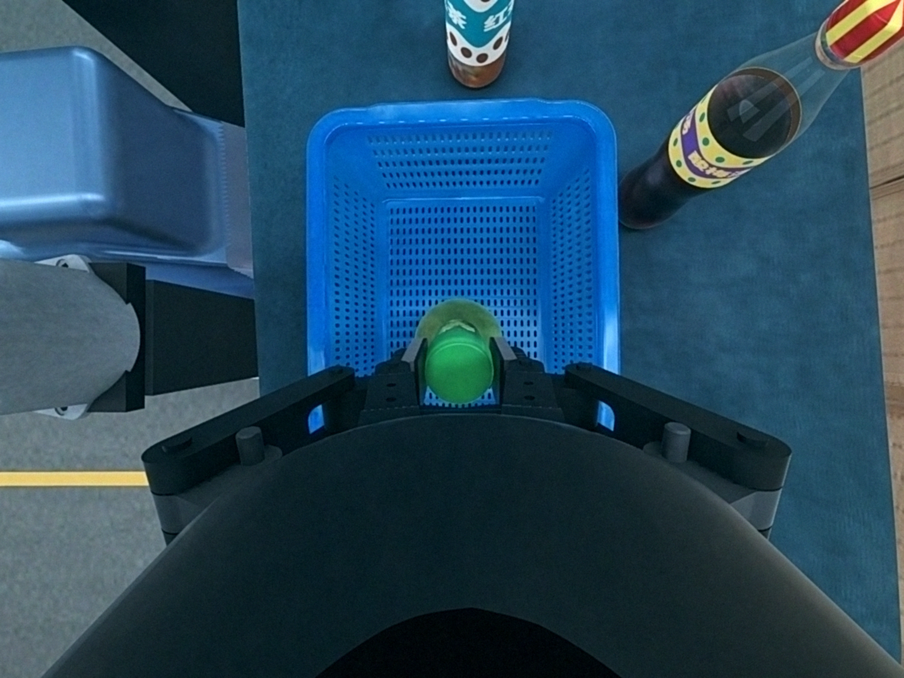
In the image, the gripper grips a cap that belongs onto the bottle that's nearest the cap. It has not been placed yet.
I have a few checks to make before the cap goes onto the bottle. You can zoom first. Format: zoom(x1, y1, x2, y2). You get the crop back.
zoom(390, 290, 520, 420)
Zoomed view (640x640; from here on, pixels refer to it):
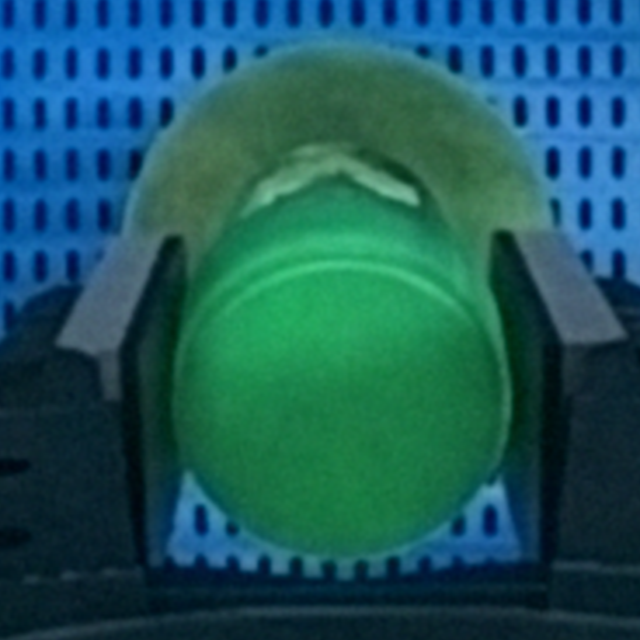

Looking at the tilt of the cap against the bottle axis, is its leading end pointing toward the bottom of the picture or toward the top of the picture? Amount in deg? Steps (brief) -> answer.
Leading end at [338, 341]
10 mm back along its center line: [340, 377]
If it were straight, that would be at [337, 348]
The difference has a component of 30.1 px toward the bottom of the picture
At about 11.14 px/mm, that's 30.1 / 11.14 = 2.7 mm
Its rear end leans asin(2.7 / 10) = 16° that way, so its leading end points toward the top of the picture
So: up, 16 degrees

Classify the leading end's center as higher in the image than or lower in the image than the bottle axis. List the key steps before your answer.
Leading end at [338, 341], bottle at [333, 262]
Gap along the axis ≈ 35.7 mm
Pushed straight on, it lands at [341, 325]
Its miss has a component of 62.2 px toward the bottom of the picture
Scale that way ≈ 8.58 px/mm
Offset = 62.2 / 8.58 = 7.2 mm
So: lower

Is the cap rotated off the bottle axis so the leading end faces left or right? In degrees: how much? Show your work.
Leading end at [338, 341]
10 mm back along its center line: [340, 377]
If it were straight, that would be at [337, 348]
The difference has a component of 3.0 px right
At about 11.14 px/mm, that's 3.0 / 11.14 = 0.3 mm
Its rear end leans asin(0.3 / 10) = 2° that way, so its leading end points left
So: left, 2 degrees

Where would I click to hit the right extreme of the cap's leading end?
[498, 340]

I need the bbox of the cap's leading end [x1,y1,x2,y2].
[178, 186, 498, 490]

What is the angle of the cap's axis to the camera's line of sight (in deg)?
19 degrees

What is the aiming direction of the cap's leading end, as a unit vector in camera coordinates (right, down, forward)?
[0.00, -0.27, 0.96]

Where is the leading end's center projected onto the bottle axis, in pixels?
[328, 266]
